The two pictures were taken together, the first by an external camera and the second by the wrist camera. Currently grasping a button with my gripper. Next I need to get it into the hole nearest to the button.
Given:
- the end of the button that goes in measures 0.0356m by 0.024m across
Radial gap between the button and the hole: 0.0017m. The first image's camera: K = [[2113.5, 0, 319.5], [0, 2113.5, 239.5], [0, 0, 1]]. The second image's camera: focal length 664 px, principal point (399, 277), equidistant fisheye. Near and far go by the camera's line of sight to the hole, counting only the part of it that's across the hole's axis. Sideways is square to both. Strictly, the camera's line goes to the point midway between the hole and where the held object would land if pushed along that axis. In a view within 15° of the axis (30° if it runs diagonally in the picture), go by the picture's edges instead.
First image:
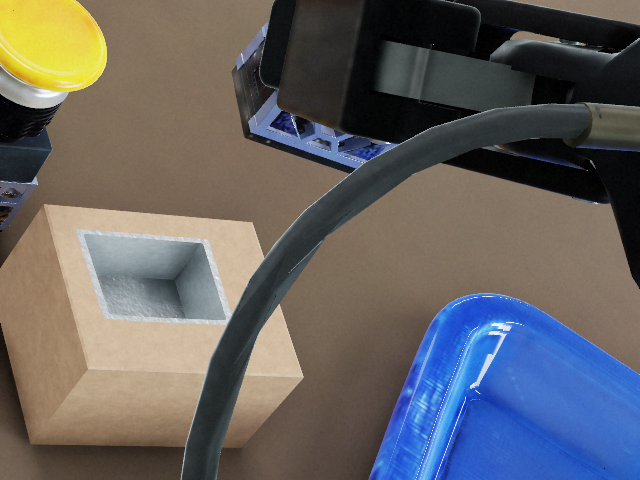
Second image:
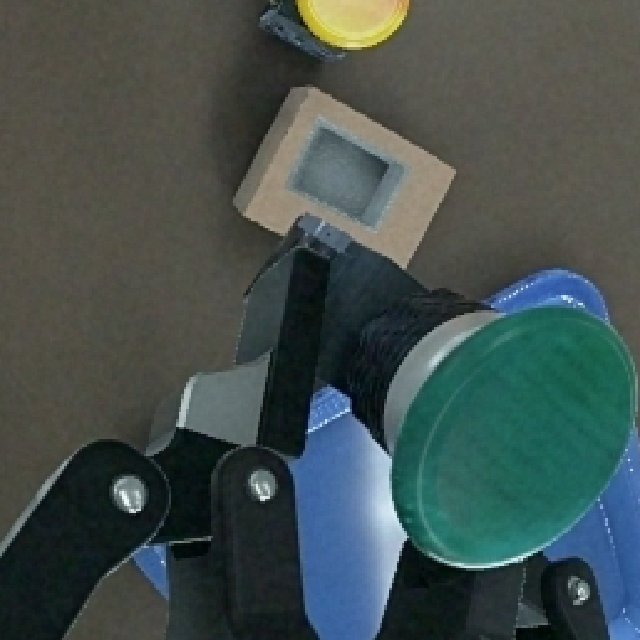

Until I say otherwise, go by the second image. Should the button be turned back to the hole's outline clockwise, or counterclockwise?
counterclockwise

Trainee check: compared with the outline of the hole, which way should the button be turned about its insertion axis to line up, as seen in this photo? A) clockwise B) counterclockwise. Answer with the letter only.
B

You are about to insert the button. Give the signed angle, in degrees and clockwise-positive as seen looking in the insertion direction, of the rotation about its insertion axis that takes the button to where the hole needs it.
-11°

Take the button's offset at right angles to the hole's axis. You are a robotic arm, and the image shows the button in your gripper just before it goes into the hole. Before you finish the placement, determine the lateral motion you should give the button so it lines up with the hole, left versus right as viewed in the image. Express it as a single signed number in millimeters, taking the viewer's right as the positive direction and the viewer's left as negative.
+35 mm

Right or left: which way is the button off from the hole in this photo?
It's off to the left.

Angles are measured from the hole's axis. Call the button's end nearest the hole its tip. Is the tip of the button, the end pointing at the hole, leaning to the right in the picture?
No

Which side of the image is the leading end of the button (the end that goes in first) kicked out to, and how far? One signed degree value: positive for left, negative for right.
5°

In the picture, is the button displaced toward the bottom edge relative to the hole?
Yes

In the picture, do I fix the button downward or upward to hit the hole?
Fix it upward in the picture.
